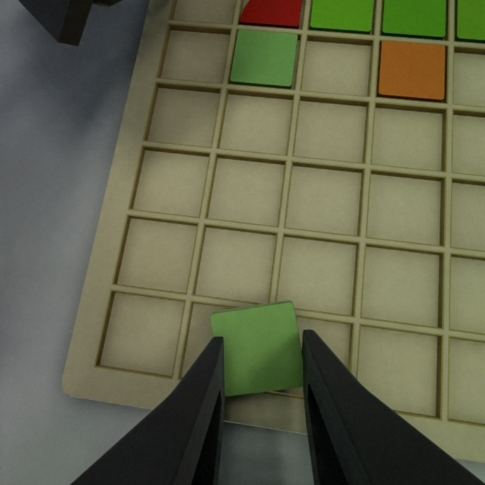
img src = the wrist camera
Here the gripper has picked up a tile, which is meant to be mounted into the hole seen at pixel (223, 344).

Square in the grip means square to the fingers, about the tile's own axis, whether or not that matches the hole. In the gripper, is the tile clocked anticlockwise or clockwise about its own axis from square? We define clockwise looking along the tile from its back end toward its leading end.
anticlockwise
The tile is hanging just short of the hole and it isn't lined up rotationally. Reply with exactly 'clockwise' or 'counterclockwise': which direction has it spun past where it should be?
counterclockwise
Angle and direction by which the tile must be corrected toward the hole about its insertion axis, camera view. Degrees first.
16.3° clockwise
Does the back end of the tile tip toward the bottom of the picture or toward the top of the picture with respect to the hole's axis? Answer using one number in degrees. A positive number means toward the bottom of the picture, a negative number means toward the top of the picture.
14.8
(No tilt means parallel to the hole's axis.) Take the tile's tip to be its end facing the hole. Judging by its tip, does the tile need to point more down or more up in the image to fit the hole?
down
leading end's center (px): (258, 346)
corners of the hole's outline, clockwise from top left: (191, 301), (267, 312), (257, 390), (179, 378)
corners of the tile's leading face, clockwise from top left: (211, 311), (293, 299), (306, 381), (225, 392)
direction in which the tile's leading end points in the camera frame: [0.11, -0.02, 0.99]
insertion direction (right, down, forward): [0.05, 0.23, 0.97]
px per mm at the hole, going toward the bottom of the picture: 3.0
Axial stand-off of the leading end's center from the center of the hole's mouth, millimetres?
Can't tell exactly when looking along the axis: probably 8 to 23 mm. A look from the side would help.
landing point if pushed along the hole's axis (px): (259, 345)
